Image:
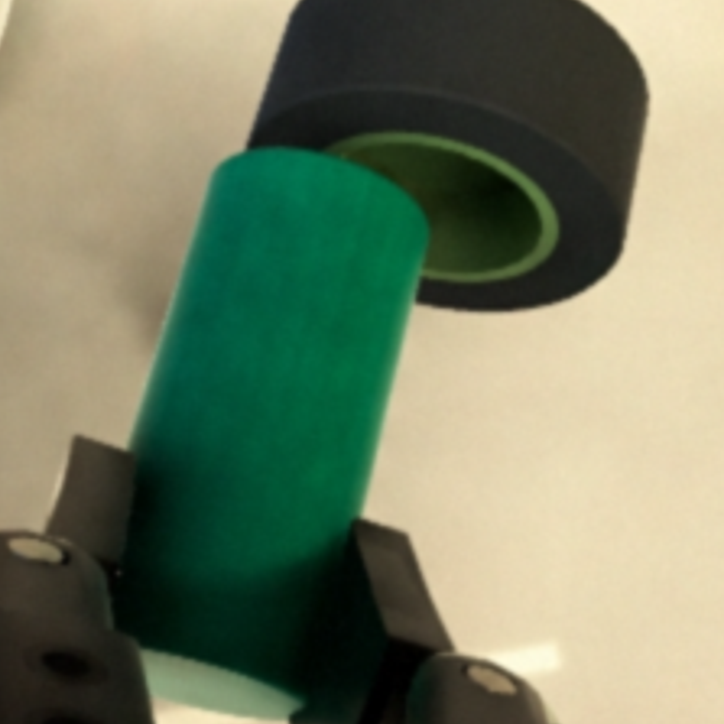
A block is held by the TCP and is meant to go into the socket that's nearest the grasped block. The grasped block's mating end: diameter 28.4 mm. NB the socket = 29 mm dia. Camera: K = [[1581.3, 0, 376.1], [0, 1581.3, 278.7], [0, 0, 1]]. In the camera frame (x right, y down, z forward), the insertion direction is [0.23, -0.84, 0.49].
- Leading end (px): (320, 206)
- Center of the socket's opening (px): (430, 211)
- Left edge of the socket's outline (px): (321, 181)
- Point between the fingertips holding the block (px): (218, 573)
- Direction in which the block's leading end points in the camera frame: [0.22, -0.87, 0.44]
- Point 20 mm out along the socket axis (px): (395, 345)
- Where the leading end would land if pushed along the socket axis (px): (330, 172)
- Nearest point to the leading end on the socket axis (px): (421, 245)

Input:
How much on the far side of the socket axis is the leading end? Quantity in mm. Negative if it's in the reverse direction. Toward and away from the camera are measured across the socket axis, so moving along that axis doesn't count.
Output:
-2.5

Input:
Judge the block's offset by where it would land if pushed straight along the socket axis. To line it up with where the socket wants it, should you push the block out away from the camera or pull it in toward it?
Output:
Push out

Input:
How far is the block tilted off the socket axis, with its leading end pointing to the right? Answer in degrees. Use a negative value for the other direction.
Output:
-1

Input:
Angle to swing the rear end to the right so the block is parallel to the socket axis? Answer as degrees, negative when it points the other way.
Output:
-1

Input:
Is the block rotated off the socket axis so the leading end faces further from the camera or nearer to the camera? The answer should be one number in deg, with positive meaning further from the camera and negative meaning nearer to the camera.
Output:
-4
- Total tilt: 4°
